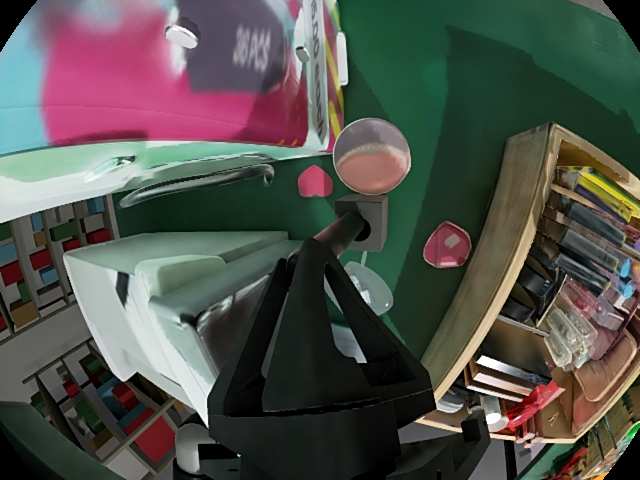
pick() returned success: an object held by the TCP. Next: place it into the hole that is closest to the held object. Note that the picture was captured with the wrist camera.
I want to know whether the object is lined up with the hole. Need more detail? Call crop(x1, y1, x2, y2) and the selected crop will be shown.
crop(310, 170, 410, 270)
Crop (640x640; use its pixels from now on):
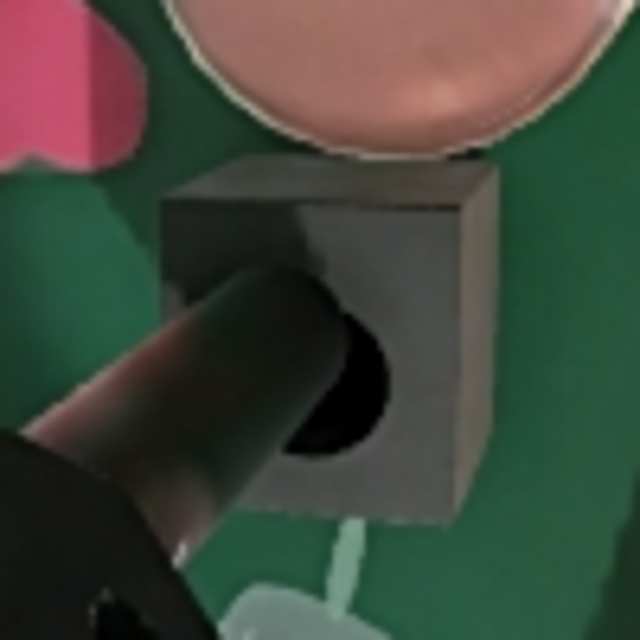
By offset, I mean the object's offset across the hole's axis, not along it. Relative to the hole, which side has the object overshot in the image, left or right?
Left
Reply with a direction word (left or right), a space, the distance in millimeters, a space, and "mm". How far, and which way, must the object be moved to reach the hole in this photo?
right 4.0 mm
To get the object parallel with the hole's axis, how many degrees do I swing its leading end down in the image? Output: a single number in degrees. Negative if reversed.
0
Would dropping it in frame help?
Yes
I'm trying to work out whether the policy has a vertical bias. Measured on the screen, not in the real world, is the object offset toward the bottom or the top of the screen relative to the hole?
Top
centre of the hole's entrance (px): (309, 380)
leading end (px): (279, 334)
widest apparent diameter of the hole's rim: 161 px
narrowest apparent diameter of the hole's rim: 151 px
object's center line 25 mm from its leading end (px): (228, 383)
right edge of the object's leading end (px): (351, 341)
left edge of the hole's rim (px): (231, 372)
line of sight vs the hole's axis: 19°
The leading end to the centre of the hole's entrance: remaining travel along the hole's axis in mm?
Hard to tell at this size: roughly 0 to 7 mm. A closer look would settle it.
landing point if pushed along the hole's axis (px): (281, 332)
